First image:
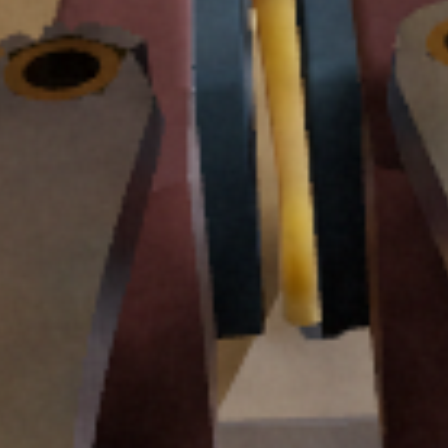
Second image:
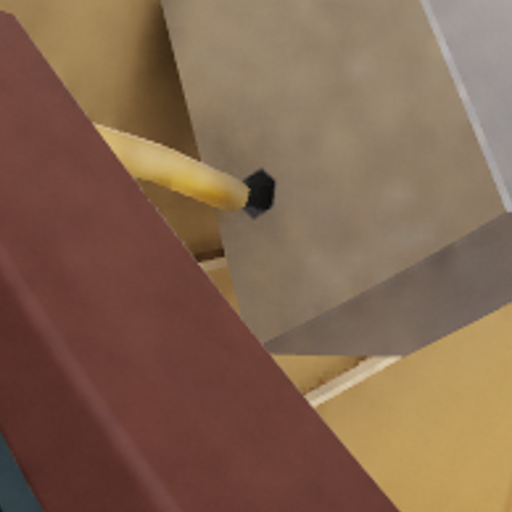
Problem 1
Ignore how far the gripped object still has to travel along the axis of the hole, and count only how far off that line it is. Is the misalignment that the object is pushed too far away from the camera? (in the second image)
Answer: Yes
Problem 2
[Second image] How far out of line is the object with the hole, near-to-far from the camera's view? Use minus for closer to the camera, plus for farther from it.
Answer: +2.7 mm
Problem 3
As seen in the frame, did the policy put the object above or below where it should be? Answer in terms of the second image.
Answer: Below
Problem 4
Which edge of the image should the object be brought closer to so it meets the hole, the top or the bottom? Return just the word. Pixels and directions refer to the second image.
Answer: top
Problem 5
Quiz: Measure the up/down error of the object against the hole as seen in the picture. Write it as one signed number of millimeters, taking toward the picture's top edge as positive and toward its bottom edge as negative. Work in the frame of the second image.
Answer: -0.8 mm
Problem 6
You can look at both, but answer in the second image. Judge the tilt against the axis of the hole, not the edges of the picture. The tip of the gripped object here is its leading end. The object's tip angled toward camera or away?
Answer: away
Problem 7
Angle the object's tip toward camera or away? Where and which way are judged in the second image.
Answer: toward
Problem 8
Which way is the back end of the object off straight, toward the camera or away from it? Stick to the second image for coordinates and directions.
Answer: Toward the camera, by 5°.
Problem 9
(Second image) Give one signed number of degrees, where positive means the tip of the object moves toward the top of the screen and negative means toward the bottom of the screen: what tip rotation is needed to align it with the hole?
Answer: 6
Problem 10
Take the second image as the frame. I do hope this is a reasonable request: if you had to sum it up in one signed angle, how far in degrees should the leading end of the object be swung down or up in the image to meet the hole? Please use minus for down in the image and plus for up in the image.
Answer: +6°
